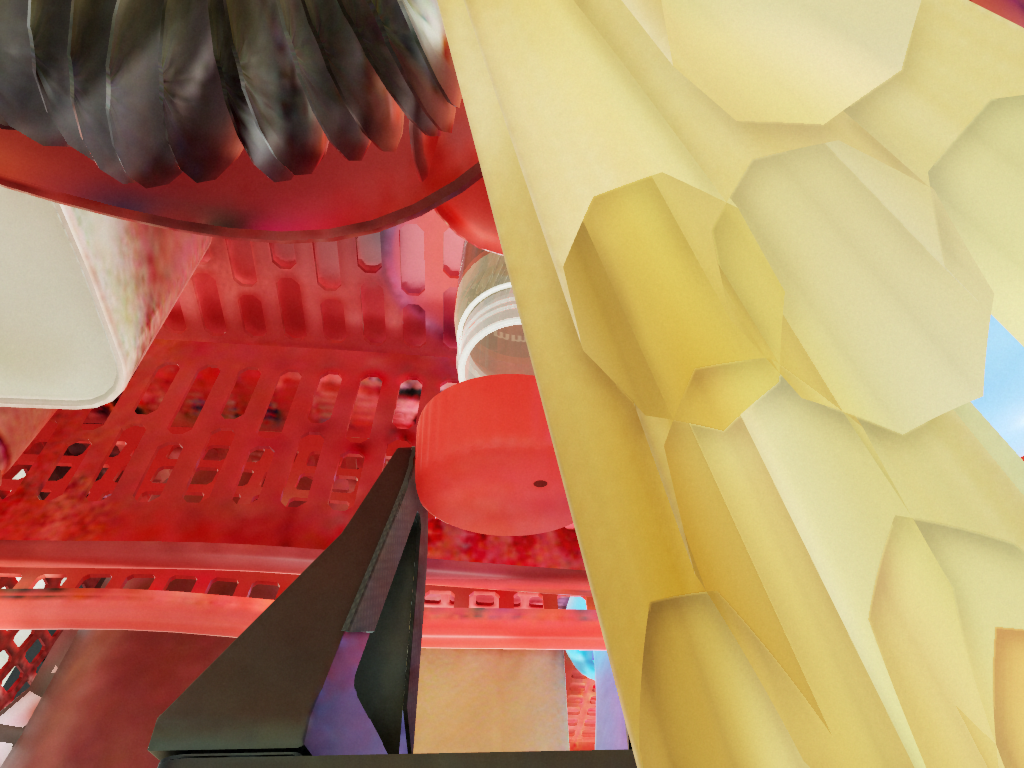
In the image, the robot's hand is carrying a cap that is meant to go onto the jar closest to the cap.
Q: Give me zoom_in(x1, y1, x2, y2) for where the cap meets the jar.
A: zoom_in(330, 250, 640, 560)
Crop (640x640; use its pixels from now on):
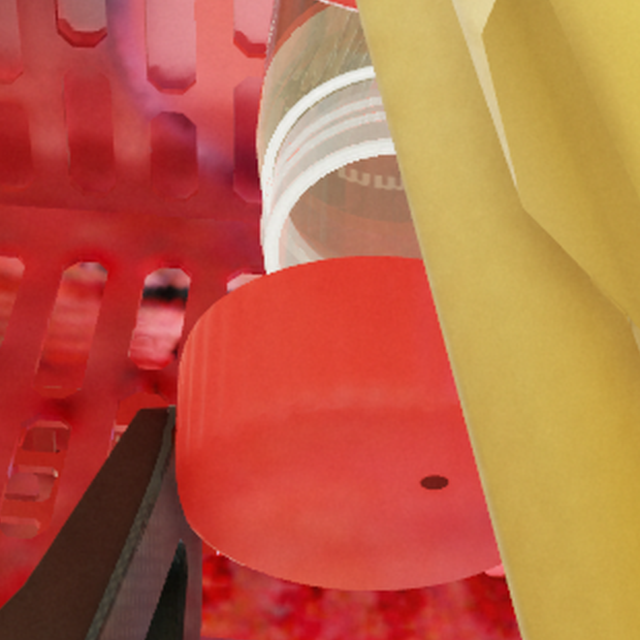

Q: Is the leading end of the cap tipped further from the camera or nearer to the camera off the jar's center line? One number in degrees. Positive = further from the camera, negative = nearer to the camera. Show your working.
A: Leading end at (372, 374)
10 mm back along its center line: (372, 451)
If it were straight, that would be at (371, 437)
The difference has a component of 16.4 px further from the camera
At about 6.73 px/mm, that's 16.4 / 6.73 = 2.4 mm
Its back end leans asin(2.4 / 10) = 14° that way, so its leading end points nearer to the camera
=> -14

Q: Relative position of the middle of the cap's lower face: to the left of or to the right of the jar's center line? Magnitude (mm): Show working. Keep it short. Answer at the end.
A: Leading end at (372, 374), jar at (402, 260)
Gap along the axis ≈ 21.7 mm
Pushed straight on, it lands at (374, 258)
Its miss has a component of 28.0 px to the left
Scale that way ≈ 8.09 px/mm
Offset = 28.0 / 8.09 = 3.5 mm
=> 3.5 mm left

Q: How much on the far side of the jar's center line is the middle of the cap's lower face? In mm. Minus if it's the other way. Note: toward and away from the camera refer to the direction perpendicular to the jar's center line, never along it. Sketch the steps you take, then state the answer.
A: Leading end at (372, 374), jar at (402, 260)
Gap along the axis ≈ 21.7 mm
Pushed straight on, it lands at (374, 258)
Its miss has a component of 1.6 px nearer to the camera
Scale that way ≈ 6.46 px/mm
Offset = 1.6 / 6.46 = 0.2 mm
=> -0.2

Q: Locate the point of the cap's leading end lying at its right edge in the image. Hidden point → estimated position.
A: (564, 374)

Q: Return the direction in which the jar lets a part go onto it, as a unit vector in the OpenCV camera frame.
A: [0.01, -0.61, 0.79]

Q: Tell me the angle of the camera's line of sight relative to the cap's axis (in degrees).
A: 56

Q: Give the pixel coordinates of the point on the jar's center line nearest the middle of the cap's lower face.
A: (403, 376)
